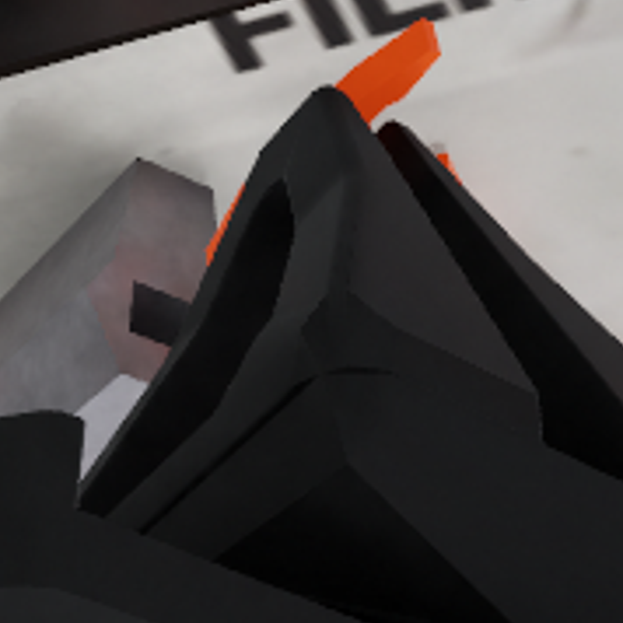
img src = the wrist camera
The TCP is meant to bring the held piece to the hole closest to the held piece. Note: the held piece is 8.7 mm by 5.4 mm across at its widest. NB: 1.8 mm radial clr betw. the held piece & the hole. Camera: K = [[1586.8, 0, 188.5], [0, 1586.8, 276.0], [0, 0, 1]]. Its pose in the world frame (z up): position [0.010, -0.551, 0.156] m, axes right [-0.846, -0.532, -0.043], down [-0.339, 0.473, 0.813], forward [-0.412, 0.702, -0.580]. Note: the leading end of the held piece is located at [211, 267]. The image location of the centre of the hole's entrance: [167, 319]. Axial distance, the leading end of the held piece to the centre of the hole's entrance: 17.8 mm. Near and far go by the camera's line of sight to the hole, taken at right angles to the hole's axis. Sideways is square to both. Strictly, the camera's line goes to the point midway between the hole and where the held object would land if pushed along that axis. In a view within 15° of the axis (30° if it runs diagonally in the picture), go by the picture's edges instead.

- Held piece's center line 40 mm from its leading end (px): [393, 81]
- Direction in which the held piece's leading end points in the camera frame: [-0.54, 0.55, 0.64]
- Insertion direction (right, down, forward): [-0.53, 0.47, 0.70]
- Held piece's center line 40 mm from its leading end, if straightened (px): [394, 105]
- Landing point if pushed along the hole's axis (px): [144, 326]

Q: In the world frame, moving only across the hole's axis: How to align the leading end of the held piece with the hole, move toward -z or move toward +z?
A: -z

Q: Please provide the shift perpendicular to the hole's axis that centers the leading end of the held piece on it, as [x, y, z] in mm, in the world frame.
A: [-3.8, 0.0, -2.7]

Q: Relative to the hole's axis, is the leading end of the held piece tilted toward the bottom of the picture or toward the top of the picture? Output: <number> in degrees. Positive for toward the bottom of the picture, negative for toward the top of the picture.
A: +3

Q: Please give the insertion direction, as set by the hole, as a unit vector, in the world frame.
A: [0.00, 1.00, 0.00]

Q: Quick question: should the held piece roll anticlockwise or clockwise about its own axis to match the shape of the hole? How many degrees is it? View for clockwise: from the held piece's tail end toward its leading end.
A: Clockwise, 5°

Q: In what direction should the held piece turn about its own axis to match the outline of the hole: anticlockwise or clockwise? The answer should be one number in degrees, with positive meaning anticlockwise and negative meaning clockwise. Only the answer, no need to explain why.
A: -5

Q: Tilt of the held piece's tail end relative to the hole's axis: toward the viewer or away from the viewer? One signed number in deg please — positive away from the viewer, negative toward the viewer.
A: +5

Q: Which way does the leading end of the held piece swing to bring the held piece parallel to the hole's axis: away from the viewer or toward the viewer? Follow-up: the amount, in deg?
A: Away, 5°

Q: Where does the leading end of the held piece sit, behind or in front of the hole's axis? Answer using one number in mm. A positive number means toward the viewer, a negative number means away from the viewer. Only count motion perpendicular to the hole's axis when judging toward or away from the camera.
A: +4

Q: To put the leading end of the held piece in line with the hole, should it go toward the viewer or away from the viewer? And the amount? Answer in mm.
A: Away, 4 mm

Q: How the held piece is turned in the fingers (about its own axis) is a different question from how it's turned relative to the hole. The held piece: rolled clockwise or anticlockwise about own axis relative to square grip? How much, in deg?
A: Anticlockwise, 10°
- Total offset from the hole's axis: 5 mm
